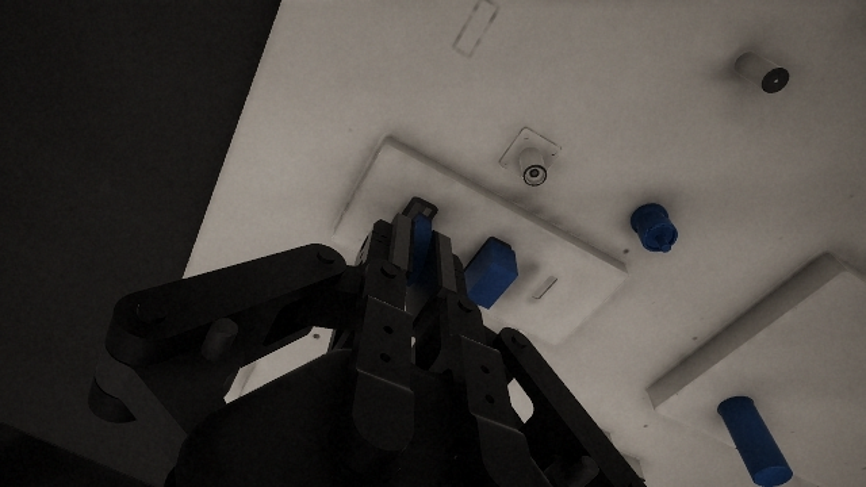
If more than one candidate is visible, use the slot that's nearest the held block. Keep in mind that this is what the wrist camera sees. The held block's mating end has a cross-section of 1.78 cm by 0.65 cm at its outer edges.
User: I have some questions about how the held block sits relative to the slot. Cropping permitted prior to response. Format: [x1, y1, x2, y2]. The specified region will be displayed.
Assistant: [360, 140, 500, 280]
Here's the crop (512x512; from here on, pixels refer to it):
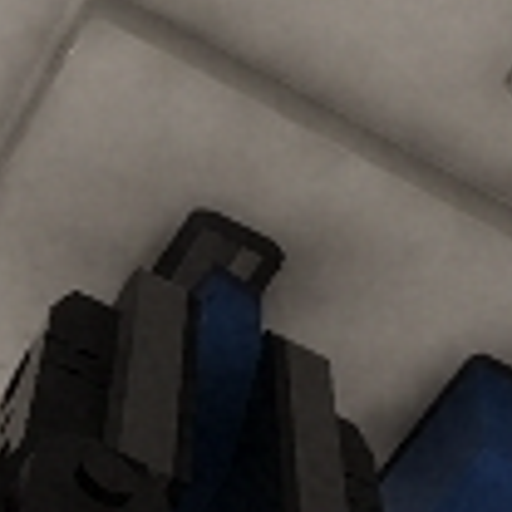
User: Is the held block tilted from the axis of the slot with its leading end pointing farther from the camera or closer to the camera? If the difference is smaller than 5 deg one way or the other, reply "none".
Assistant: none
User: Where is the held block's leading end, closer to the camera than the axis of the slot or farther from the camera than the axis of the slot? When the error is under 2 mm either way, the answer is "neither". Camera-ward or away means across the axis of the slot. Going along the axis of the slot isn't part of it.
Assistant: neither
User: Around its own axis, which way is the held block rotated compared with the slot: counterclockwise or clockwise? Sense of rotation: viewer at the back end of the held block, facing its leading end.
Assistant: Clockwise
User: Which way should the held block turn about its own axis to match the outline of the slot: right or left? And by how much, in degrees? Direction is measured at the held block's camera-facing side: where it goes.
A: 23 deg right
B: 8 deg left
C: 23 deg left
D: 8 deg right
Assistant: B
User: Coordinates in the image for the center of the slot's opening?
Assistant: (191, 306)
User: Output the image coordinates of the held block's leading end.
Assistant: (190, 331)
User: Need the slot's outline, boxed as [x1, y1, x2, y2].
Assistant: [121, 225, 265, 382]
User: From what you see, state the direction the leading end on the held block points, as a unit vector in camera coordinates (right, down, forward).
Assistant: [0.03, -0.58, 0.81]
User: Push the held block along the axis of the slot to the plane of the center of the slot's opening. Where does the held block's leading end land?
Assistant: (193, 310)
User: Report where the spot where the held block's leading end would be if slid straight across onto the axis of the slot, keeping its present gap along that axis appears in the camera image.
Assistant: (188, 327)
